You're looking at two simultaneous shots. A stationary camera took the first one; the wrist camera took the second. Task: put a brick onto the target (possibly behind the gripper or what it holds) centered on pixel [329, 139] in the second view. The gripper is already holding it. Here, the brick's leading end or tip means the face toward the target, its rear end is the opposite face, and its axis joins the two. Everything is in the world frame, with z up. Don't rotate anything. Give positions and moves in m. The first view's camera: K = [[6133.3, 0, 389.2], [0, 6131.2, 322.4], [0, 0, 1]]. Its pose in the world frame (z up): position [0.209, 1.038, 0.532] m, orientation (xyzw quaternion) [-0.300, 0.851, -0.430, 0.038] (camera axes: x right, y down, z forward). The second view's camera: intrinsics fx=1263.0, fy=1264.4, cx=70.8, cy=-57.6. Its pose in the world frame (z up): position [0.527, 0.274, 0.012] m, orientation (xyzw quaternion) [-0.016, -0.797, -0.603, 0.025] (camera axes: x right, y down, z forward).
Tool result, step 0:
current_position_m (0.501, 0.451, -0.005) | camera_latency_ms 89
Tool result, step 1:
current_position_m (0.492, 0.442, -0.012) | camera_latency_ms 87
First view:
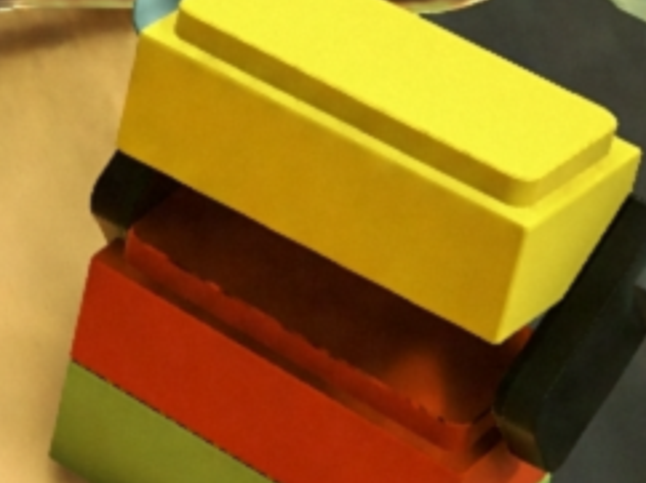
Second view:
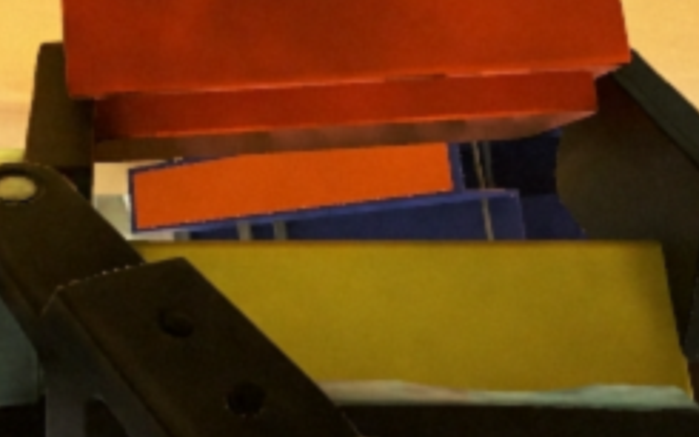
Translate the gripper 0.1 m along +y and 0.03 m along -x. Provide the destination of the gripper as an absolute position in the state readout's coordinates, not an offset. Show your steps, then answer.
Now at (0.492, 0.442, -0.012)
Move by (-0.030, 0.100, 0.000)
x: 0.492 - 0.030 = 0.462
y: 0.442 + 0.100 = 0.542
z: -0.012 + 0.000 = -0.012
So: (0.462, 0.542, -0.012)
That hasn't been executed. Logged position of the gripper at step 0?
(0.501, 0.451, -0.005)
